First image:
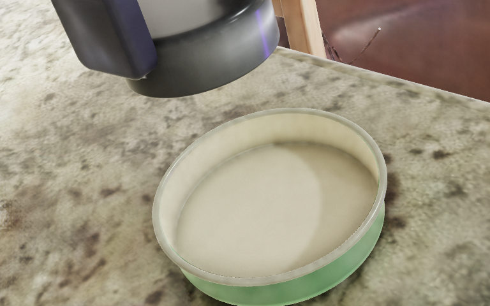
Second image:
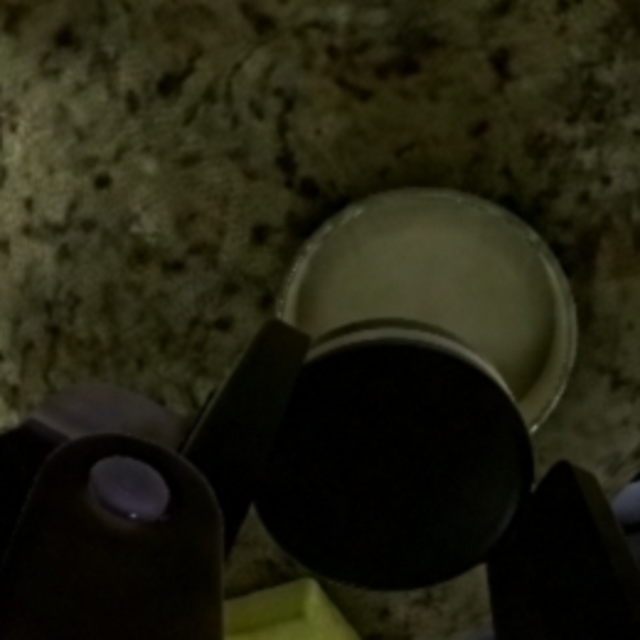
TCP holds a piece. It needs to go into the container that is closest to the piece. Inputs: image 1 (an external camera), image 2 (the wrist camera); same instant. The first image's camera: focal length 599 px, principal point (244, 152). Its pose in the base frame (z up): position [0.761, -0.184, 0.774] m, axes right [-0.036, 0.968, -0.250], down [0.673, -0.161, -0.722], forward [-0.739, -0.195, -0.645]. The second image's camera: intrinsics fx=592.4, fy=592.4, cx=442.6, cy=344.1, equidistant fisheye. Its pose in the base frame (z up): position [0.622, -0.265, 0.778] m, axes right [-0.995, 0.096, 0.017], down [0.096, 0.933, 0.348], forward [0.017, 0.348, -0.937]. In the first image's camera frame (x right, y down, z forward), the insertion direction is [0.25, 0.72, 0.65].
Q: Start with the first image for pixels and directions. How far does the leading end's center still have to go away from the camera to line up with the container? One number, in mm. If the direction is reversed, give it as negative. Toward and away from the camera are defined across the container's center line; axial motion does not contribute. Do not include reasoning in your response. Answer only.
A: 4
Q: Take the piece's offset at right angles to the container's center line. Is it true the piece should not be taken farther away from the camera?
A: No
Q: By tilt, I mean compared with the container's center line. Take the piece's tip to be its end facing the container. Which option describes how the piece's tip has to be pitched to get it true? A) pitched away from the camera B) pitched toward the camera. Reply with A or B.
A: A
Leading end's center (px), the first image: (202, 55)
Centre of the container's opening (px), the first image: (264, 182)
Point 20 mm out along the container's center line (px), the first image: (248, 135)
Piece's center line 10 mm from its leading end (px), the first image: (189, 18)
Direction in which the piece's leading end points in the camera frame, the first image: [0.26, 0.78, 0.56]
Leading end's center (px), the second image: (388, 440)
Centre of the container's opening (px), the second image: (424, 344)
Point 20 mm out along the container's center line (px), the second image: (423, 377)
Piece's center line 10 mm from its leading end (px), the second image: (391, 474)
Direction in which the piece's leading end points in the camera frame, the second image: [-0.12, -0.32, 0.94]
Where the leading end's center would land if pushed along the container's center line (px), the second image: (403, 331)
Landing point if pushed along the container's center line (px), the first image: (252, 195)
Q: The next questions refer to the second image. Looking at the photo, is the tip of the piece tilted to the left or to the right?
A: To the left.
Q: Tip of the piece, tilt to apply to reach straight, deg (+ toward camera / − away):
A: 2°
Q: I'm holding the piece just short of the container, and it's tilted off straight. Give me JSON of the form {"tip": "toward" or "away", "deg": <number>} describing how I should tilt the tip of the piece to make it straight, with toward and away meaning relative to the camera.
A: {"tip": "toward", "deg": 2}
